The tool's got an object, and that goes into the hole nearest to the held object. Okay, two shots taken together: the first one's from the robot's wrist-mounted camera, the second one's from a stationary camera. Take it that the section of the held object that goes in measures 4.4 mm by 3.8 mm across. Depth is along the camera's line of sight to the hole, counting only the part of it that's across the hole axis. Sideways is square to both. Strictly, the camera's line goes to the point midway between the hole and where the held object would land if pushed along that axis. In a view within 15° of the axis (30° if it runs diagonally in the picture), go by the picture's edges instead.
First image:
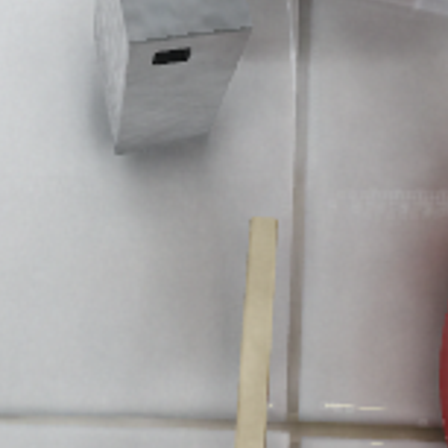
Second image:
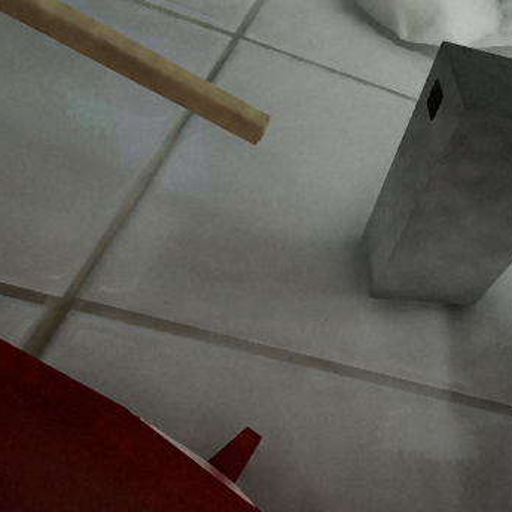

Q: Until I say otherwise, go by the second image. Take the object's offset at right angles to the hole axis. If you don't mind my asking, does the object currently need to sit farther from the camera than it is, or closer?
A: farther

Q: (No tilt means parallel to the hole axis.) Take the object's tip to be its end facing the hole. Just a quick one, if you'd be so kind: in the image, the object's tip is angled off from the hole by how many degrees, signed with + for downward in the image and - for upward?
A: +18.5°

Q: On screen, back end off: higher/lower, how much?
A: Higher, 18.5°

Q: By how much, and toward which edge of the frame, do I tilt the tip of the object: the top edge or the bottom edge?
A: 18.5° toward the top edge

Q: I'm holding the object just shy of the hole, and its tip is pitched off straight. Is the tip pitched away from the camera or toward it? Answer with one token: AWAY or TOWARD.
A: TOWARD

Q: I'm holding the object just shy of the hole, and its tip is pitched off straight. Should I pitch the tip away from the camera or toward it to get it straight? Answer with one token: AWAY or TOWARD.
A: AWAY

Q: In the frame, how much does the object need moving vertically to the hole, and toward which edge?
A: 10 mm, toward the top edge
